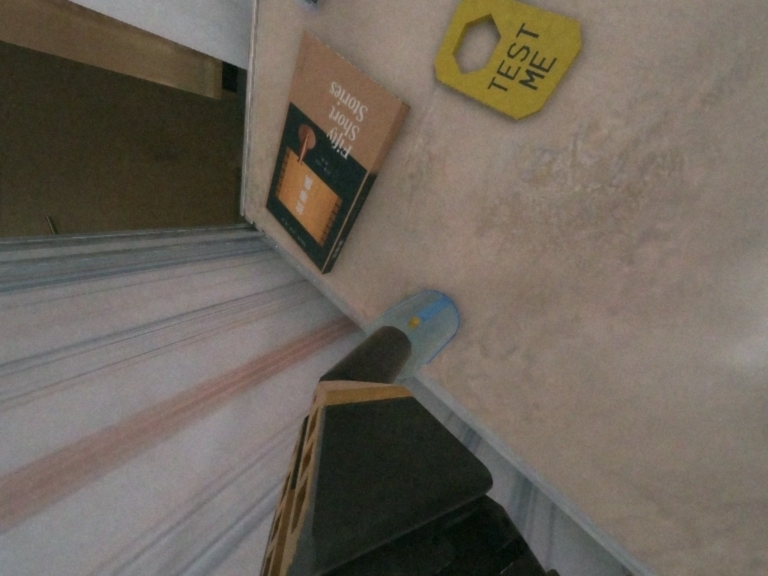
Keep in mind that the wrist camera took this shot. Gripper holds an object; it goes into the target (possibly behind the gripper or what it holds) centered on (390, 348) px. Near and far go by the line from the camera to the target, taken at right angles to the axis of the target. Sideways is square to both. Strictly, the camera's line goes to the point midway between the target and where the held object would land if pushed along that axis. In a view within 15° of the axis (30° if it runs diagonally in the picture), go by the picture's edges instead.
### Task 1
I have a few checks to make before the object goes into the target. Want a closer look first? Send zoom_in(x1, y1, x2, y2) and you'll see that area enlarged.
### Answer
zoom_in(310, 270, 460, 420)
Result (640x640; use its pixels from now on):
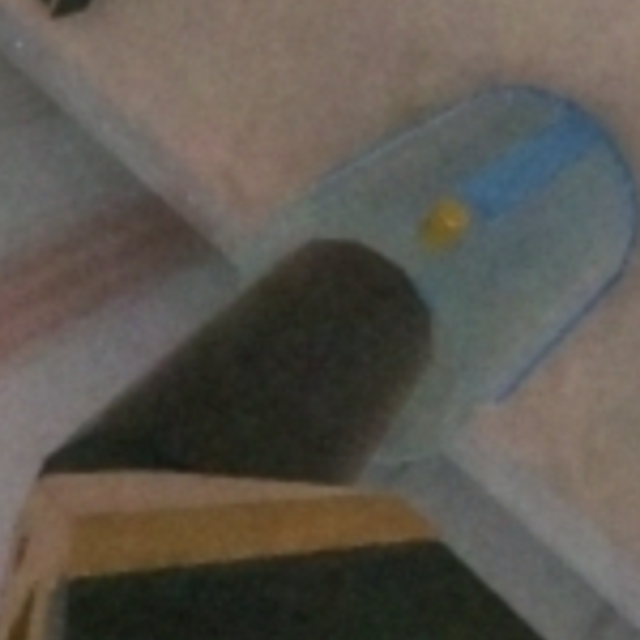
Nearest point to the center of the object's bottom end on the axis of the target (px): [326, 349]
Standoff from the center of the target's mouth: 5.4 mm
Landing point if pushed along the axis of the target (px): [361, 314]
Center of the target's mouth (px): [343, 335]
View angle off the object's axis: 32.0°
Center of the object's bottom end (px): [343, 327]
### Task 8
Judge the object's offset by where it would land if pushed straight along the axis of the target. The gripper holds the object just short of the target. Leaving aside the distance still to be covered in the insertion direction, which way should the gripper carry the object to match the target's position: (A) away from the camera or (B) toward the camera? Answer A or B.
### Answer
A
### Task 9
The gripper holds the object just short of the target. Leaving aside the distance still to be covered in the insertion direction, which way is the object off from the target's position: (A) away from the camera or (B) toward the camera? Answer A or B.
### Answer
B
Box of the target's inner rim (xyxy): [247, 217, 453, 453]
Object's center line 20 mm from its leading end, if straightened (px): [271, 380]
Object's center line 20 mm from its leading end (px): [298, 378]
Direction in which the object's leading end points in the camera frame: [0.37, -0.20, 0.91]
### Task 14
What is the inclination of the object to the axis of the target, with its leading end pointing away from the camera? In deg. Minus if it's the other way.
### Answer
+13.9
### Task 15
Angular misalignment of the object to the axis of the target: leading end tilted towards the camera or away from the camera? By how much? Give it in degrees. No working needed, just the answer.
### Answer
13.9° away
